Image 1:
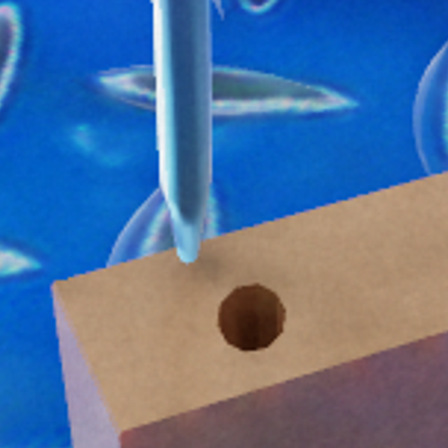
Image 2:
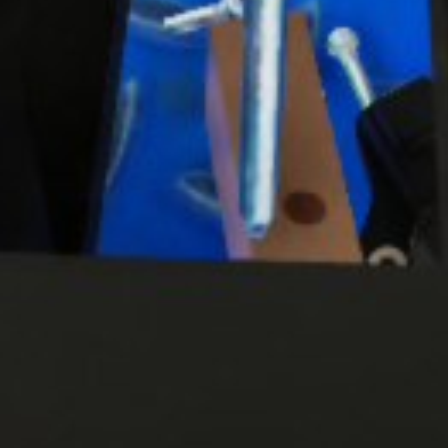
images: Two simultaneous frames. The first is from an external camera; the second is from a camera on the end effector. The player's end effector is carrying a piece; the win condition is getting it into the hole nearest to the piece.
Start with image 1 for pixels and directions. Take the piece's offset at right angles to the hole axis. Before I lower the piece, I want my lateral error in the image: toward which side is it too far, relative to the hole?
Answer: The left.
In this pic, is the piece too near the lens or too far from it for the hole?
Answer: Too far
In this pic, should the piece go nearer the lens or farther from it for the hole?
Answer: Nearer
